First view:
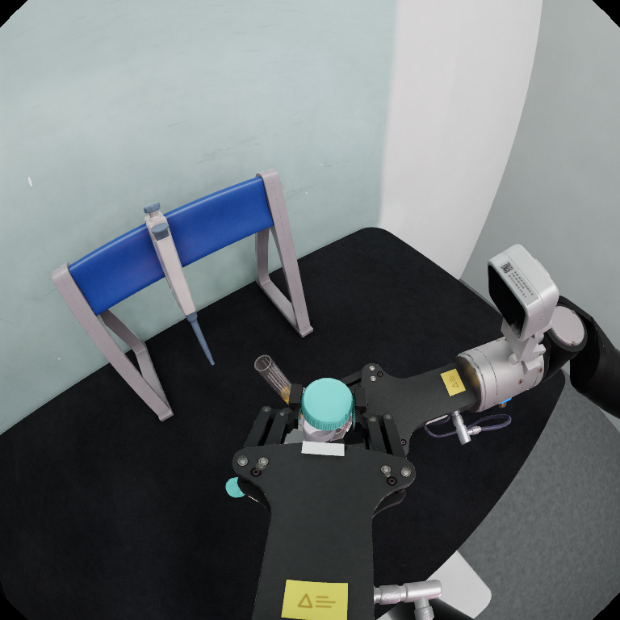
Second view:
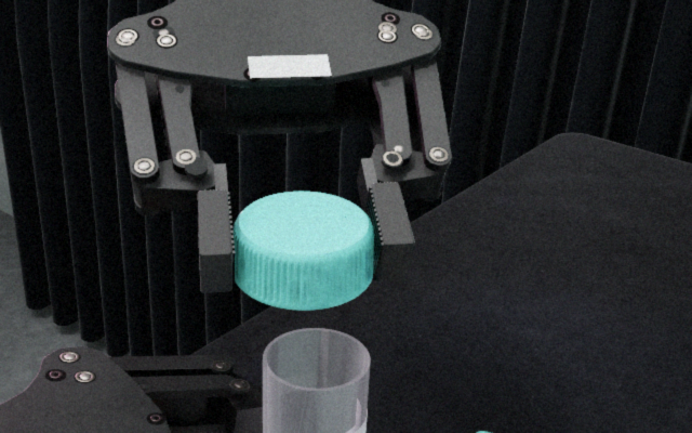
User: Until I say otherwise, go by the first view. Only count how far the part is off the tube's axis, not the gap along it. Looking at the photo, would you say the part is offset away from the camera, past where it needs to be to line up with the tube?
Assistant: Yes

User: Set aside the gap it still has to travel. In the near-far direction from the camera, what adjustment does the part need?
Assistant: Move it nearer the camera.

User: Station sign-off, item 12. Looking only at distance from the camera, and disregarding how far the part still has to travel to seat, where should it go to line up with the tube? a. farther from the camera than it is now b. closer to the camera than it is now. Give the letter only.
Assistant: b

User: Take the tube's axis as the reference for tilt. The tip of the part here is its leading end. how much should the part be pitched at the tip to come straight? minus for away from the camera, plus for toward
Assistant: -3°

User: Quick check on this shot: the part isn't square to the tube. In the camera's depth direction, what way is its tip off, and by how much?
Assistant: Toward the camera, 3°

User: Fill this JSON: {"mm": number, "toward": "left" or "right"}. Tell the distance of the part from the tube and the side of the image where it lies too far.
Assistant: {"mm": 4.2, "toward": "right"}

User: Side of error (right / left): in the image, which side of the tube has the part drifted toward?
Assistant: Right

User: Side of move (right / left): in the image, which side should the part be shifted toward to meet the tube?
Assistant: Left
